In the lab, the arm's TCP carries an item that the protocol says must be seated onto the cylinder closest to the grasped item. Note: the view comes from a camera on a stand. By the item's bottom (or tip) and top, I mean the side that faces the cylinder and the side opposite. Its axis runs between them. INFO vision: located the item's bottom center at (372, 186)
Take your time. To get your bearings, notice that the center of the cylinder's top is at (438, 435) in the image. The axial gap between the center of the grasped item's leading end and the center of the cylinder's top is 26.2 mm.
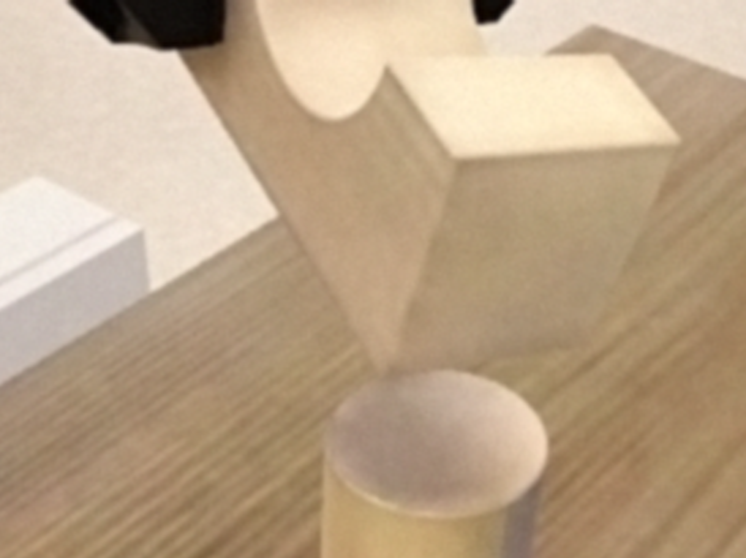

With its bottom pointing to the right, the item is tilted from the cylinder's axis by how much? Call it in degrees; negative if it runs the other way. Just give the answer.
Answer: -12

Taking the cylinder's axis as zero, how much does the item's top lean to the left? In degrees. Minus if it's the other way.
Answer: -12

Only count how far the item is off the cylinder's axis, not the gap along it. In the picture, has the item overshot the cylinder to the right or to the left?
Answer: It has overshot to the left.

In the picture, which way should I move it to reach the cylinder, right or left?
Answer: right

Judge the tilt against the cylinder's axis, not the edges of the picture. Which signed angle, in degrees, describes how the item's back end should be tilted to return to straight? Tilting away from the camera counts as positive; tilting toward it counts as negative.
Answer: +6°

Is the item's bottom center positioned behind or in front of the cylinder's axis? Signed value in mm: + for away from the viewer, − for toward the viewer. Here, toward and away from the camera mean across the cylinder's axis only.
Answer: 15.0

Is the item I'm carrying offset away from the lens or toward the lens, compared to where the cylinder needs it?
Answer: It's offset away from the lens.
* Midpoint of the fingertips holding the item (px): (313, 32)
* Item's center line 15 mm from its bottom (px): (402, 80)
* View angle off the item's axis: 55°
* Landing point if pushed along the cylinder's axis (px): (368, 361)
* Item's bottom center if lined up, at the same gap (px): (450, 258)
